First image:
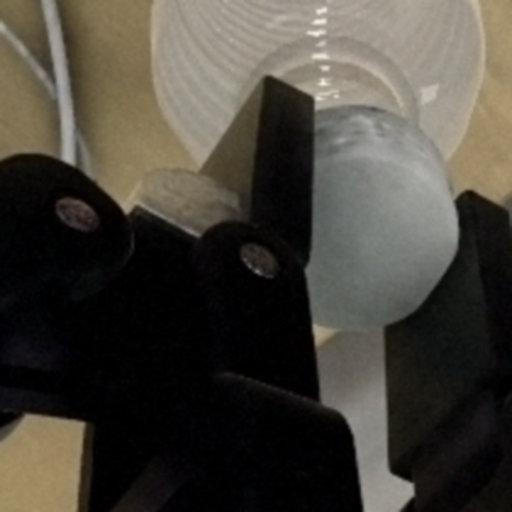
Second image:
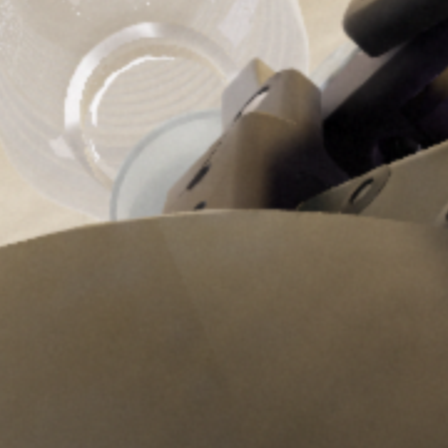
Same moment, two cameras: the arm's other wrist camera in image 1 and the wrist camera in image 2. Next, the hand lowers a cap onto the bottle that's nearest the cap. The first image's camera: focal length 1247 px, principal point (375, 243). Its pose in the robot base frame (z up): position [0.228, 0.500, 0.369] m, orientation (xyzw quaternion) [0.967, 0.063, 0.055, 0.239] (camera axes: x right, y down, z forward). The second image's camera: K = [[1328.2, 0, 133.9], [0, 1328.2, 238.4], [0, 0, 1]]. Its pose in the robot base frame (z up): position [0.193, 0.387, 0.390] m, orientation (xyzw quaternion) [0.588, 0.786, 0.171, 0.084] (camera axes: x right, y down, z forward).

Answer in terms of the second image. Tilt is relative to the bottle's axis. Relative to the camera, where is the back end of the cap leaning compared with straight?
Away from the camera
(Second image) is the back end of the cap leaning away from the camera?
yes
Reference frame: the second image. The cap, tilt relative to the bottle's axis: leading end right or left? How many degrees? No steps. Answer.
0°
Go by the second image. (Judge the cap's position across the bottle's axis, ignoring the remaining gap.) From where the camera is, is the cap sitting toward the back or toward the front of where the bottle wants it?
back
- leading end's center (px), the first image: (347, 204)
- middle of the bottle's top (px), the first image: (327, 135)
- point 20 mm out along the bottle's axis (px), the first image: (333, 188)
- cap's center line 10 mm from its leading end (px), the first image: (356, 237)
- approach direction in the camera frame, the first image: [-0.08, -0.47, 0.88]
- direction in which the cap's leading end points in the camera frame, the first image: [-0.13, -0.45, 0.89]
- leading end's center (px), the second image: (212, 205)
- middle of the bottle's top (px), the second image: (159, 120)
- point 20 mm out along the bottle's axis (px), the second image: (171, 158)
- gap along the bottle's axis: 34.9 mm
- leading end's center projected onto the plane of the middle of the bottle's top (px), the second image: (186, 131)
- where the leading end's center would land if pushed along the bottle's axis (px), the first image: (335, 108)
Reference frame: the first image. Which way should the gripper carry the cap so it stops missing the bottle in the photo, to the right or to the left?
It should carry it to the left.
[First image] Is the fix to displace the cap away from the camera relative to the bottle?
Yes
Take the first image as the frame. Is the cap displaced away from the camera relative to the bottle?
No
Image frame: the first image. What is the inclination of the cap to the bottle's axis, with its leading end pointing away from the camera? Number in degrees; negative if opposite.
1
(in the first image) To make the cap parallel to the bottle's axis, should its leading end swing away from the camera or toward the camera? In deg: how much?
1° toward
